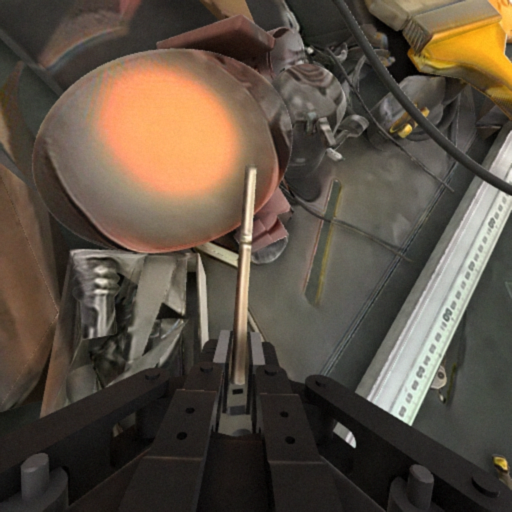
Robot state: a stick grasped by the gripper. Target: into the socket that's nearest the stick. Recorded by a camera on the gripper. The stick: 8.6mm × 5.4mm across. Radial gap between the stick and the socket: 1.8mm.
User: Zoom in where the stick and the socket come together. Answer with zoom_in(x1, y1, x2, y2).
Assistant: zoom_in(190, 310, 330, 450)
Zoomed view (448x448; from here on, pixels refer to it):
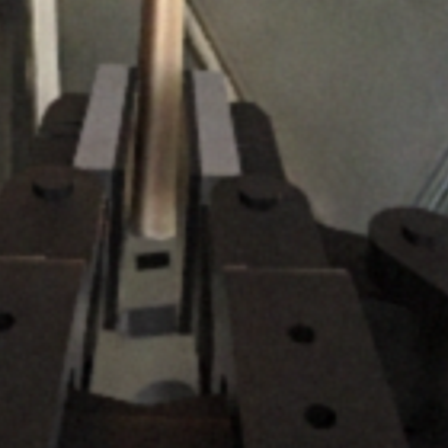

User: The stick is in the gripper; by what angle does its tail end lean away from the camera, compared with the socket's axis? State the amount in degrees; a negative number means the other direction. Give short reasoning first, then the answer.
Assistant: Leading end at [151, 232]
30 mm back along its center line: [162, 52]
If it were straight, that would be at [139, 52]
The difference has a component of 0.7 px towards the camera
At about 1.51 px/mm, that's 0.7 / 1.51 = 0.5 mm
Its tail end leans asin(0.5 / 30) = 1° that way, so its leading end points away from the camera
=> -1

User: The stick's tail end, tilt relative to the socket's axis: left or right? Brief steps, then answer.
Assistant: Leading end at [151, 232]
30 mm back along its center line: [162, 52]
If it were straight, that would be at [139, 52]
The difference has a component of 22.8 px right
At about 6.07 px/mm, that's 22.8 / 6.07 = 3.8 mm
Its tail end leans asin(3.8 / 30) = 7° that way, so its leading end points left
=> Right

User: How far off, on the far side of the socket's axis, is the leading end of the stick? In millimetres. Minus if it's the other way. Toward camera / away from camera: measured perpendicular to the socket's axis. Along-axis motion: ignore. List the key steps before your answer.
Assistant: Leading end at [151, 232], socket at [158, 320]
Gap along the axis ≈ 15.7 mm
Pushed straight in, it lands at [157, 326]
Its miss has a component of 5.9 px towards the camera
Scale that way ≈ 3.29 px/mm
Offset = 5.9 / 3.29 = 1.8 mm
=> -1.8
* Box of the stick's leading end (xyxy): [125, 224, 177, 240]
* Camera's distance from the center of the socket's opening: 17.3 cm
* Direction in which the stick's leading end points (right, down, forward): [-0.06, 1.00, 0.01]
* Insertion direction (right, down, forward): [0.06, 1.00, 0.01]
